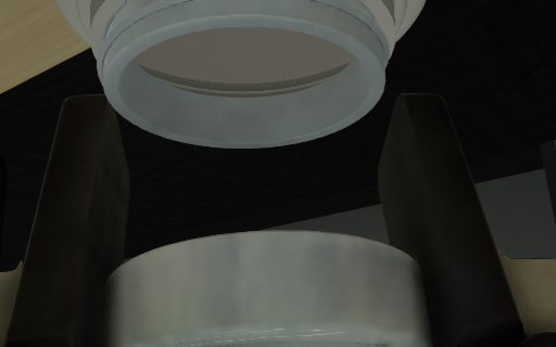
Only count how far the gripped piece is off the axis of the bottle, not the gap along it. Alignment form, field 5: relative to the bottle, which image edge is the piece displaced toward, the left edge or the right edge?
Right edge

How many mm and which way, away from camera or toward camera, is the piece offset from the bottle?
12 mm away from the camera.

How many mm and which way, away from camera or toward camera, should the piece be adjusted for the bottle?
12 mm toward the camera.

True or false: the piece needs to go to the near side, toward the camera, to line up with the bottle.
True

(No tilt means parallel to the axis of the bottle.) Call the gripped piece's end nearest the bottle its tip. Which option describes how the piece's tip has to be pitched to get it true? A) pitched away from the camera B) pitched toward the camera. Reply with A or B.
B
